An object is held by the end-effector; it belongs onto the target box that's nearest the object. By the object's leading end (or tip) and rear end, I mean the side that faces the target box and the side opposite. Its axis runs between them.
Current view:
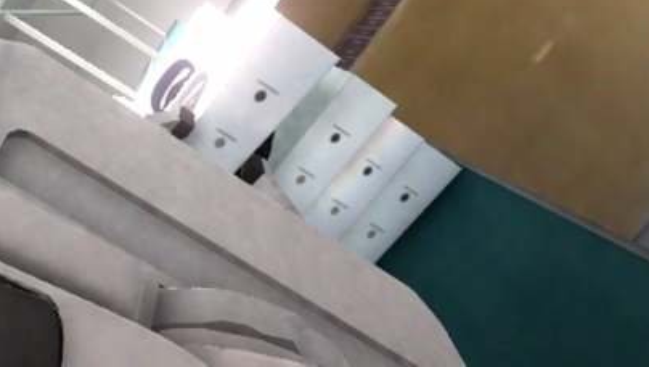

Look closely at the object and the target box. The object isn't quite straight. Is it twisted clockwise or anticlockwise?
clockwise
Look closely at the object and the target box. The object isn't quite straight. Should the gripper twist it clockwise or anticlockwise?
anticlockwise
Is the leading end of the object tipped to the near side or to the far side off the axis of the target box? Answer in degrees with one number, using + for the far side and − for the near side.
0
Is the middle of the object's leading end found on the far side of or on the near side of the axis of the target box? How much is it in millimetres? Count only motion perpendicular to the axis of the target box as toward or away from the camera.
Can't tell exactly from this view: somewhere between 20.0 mm to the near side and 9.0 mm to the near side. I'd look again from closer, or from another side.
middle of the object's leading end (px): [224, 137]
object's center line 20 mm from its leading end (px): [198, 121]
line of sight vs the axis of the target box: 64 deg
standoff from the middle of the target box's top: 27.8 mm
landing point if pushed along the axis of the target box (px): [258, 158]
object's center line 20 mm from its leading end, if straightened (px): [198, 121]
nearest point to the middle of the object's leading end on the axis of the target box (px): [215, 132]
